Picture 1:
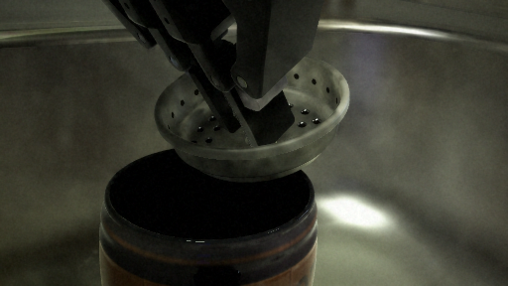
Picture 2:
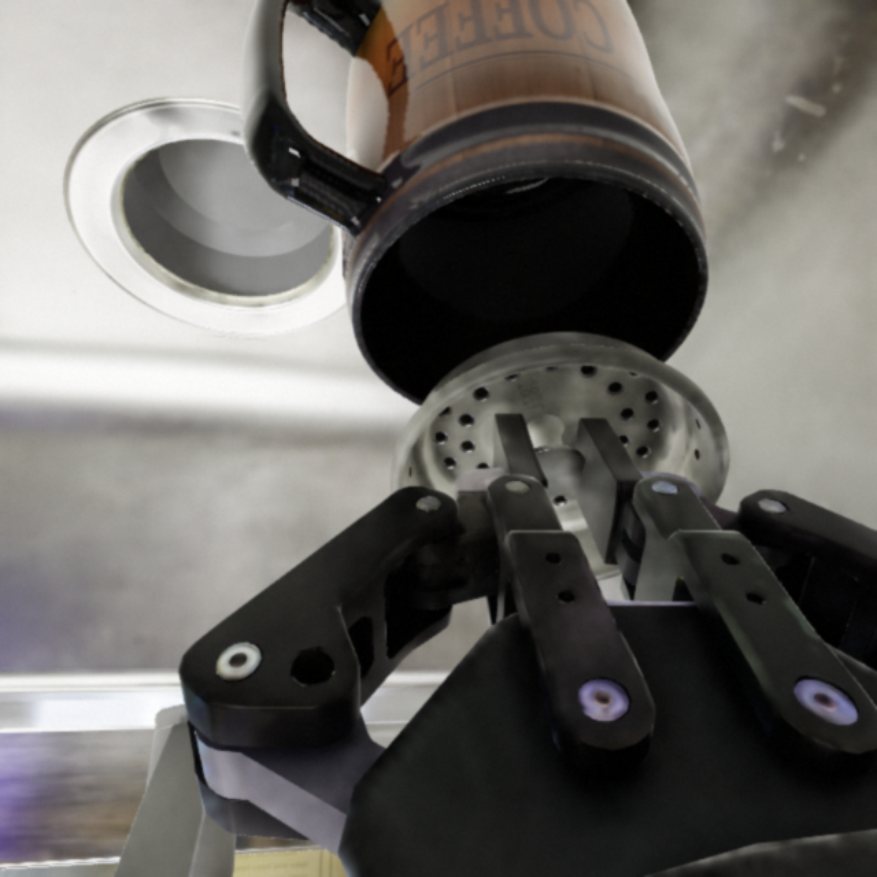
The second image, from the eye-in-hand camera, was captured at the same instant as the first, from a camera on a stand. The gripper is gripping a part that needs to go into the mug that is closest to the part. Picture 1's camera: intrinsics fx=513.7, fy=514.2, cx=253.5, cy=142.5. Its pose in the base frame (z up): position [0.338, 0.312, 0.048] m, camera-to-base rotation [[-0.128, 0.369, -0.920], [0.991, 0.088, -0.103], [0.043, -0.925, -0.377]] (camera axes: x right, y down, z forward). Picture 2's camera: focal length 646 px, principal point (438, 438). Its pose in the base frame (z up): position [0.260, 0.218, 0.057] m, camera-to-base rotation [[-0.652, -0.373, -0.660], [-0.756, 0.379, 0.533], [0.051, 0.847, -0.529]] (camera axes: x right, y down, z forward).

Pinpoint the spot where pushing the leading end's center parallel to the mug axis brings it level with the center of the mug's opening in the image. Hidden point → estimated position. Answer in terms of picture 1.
(255, 160)

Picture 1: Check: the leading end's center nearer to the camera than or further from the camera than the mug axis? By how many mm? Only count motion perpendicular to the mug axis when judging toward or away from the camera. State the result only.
25.6 mm further

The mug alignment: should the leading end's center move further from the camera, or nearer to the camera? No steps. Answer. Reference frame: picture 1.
nearer

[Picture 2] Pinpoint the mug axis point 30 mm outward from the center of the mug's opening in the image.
(545, 429)

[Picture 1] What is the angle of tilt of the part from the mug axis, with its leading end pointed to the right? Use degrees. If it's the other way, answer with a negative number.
9

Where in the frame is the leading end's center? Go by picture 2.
(545, 428)

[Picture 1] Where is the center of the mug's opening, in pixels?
(211, 184)

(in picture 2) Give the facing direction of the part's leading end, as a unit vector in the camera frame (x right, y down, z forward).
[0.01, -0.68, 0.73]

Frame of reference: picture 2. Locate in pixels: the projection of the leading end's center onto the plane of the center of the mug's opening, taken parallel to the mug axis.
(540, 398)

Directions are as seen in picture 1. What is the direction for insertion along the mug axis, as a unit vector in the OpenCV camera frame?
[-0.04, 0.93, 0.38]

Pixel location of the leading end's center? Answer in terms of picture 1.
(256, 139)

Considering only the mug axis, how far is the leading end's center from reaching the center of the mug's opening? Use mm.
10.2 mm

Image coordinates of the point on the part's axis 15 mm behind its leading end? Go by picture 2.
(551, 467)

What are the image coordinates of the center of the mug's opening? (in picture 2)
(528, 325)

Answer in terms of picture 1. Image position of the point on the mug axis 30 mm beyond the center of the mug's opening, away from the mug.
(212, 115)

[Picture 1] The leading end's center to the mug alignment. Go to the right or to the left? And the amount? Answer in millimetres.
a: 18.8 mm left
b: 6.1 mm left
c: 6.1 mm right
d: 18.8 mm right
a

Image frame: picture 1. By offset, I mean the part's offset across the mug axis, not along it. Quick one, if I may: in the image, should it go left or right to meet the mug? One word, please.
left

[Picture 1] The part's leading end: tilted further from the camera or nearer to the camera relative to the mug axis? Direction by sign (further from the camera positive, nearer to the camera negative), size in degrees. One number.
13

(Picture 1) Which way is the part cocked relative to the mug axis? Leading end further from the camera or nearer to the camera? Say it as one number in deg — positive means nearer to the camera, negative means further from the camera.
-13
